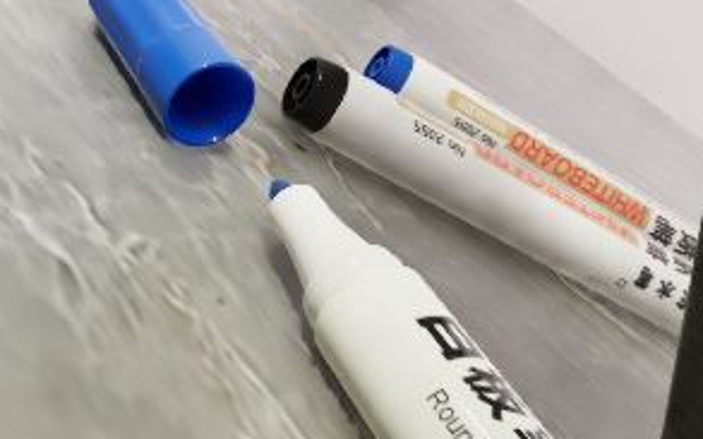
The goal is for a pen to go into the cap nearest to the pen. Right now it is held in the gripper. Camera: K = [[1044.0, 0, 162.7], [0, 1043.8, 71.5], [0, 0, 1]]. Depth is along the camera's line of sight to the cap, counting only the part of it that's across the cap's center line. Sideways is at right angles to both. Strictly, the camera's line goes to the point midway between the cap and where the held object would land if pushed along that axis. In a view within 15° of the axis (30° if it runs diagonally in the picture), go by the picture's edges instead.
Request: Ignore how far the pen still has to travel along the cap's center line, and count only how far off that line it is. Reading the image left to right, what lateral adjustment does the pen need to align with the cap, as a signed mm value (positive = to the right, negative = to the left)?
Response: -0.8 mm

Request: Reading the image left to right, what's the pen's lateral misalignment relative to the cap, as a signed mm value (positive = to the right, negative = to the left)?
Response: +0.8 mm

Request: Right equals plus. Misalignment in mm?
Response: 0.8 mm

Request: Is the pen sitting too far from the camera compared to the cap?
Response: Yes

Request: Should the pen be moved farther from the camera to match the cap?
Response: No
